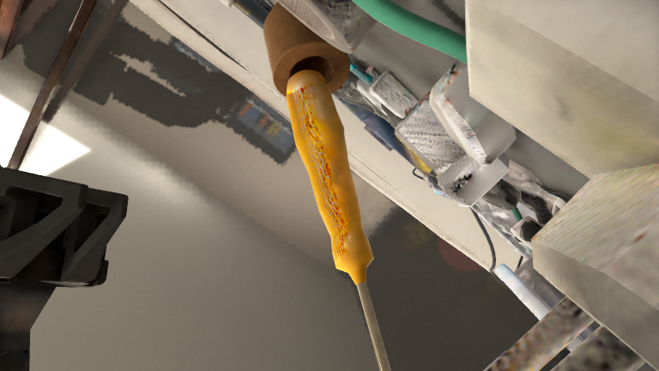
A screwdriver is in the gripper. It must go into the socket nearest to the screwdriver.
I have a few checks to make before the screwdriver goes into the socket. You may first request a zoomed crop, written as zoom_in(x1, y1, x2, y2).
zoom_in(220, 10, 410, 200)
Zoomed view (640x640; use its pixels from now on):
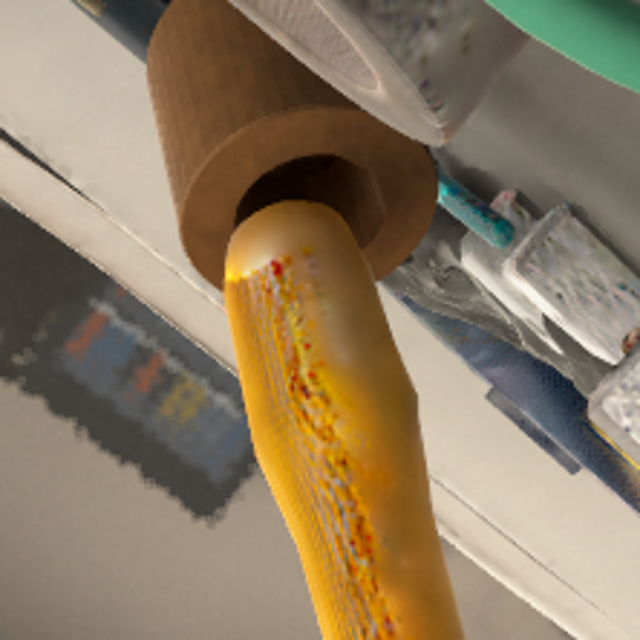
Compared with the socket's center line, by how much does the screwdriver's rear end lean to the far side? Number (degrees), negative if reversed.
+2
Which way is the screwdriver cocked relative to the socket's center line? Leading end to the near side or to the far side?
Near side
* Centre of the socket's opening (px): (311, 217)
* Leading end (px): (284, 231)
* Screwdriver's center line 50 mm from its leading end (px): (363, 528)
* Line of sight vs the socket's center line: 46 degrees
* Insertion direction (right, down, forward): [-0.23, -0.86, 0.46]
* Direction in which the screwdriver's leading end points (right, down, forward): [-0.23, -0.87, 0.43]
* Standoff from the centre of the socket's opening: 1.6 mm
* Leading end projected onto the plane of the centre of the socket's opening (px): (282, 223)
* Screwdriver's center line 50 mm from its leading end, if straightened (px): (362, 520)
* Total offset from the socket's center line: 4.3 mm
